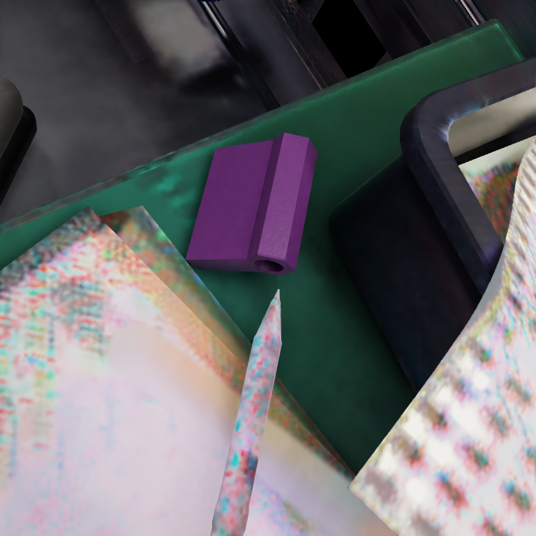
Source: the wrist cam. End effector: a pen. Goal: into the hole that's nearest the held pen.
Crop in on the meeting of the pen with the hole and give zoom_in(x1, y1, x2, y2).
zoom_in(220, 200, 390, 370)
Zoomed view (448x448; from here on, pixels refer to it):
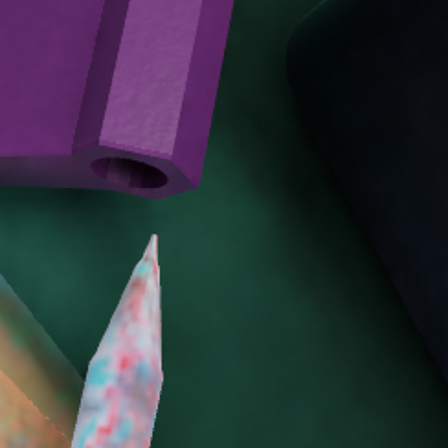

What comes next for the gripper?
Shift the pen 4 mm left and 3 mm to the far side. Then guide it straight in.
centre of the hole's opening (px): (129, 173)
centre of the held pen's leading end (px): (154, 235)
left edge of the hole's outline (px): (90, 165)
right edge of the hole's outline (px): (168, 181)
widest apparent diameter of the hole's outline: 79 px
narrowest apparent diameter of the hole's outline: 27 px
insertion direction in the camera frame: [0.19, -0.92, 0.34]
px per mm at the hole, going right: 8.3
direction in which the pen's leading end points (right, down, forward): [0.20, -0.92, 0.33]
